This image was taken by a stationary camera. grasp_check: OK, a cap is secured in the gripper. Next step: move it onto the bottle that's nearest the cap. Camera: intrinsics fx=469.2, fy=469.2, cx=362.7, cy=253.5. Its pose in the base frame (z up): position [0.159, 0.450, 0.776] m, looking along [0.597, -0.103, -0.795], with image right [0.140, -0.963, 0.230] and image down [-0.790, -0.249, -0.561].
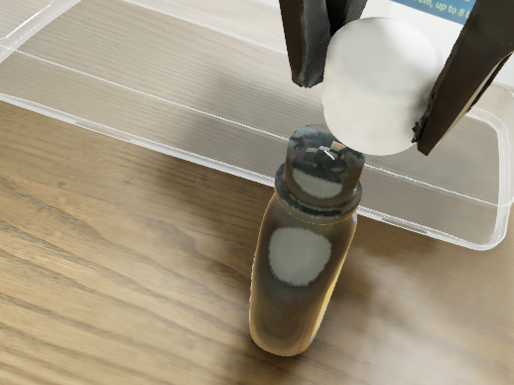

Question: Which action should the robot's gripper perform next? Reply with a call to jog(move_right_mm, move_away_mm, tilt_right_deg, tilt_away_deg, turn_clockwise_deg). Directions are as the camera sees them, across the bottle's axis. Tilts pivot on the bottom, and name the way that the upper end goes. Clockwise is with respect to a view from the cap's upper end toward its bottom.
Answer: jog(-10.8, -1.9, 5, 9, 0)

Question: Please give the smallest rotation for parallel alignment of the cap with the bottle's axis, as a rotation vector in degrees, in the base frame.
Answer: [5, 9, 0]

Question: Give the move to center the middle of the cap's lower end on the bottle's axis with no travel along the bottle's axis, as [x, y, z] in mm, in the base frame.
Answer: [-1.8, 10.8, 0.0]

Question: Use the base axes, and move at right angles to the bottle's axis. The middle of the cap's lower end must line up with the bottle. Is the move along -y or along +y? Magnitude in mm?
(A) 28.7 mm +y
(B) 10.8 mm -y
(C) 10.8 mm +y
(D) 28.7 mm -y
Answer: C

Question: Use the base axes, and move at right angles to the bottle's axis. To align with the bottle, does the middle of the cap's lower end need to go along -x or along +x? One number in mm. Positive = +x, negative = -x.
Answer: -1.8

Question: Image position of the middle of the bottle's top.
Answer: (327, 150)

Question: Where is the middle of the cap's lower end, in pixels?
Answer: (374, 115)

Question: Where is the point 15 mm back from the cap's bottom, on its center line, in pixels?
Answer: (383, 73)

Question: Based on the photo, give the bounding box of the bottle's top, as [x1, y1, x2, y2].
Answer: [287, 123, 365, 179]

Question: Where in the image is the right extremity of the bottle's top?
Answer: (365, 161)

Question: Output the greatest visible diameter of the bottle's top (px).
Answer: 79

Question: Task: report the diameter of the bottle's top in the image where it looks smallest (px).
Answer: 54

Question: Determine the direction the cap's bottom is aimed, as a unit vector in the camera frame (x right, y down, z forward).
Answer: [-0.12, 0.45, 0.88]

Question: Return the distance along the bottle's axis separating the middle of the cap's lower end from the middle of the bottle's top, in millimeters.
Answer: 15.8

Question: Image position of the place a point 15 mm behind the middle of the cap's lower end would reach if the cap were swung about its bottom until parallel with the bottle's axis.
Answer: (389, 69)

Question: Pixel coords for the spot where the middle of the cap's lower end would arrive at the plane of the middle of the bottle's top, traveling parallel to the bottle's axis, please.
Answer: (362, 156)

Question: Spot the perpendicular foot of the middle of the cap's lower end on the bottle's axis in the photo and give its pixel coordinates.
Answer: (336, 108)
